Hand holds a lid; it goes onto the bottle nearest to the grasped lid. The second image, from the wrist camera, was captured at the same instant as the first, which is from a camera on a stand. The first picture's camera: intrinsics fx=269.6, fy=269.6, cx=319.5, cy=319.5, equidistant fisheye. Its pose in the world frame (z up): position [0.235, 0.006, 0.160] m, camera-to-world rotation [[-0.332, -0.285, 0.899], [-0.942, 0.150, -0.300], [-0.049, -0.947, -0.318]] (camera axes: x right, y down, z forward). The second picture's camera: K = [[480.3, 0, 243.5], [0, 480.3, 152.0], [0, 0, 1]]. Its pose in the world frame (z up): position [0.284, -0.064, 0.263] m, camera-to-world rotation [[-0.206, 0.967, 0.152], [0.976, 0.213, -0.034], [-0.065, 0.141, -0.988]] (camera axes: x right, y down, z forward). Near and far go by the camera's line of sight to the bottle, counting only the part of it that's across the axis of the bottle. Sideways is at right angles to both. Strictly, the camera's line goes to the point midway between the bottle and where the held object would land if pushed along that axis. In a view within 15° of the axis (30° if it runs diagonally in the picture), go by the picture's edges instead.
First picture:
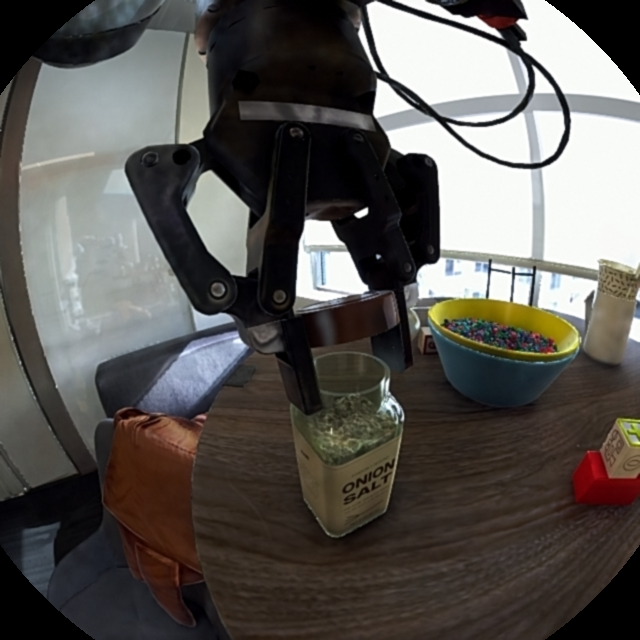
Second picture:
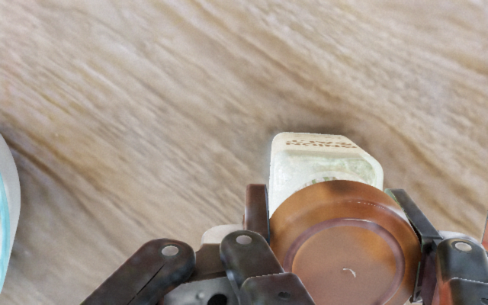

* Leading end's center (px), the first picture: [344, 331]
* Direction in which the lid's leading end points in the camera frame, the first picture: [0.22, 0.97, 0.12]
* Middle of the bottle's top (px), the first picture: [345, 370]
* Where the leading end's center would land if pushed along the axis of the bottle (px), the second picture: [329, 228]
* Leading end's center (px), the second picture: [336, 245]
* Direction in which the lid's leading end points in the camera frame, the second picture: [0.01, -0.39, 0.92]
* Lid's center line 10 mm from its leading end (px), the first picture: [338, 306]
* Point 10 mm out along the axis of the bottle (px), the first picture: [345, 349]
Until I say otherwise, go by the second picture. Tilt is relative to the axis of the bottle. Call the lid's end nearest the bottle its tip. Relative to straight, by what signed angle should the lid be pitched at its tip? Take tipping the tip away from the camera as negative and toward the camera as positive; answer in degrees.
-15°
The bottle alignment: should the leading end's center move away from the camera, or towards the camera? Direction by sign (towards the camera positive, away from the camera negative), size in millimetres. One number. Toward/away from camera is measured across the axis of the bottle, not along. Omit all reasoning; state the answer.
+0.6
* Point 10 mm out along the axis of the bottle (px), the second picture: [333, 235]
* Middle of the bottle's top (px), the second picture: [330, 226]
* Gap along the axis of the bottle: 18.0 mm
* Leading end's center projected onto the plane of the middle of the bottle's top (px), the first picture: [344, 369]
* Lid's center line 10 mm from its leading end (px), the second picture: [342, 265]
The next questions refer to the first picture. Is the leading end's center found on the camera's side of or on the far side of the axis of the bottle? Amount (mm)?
Far side, 0.6 mm
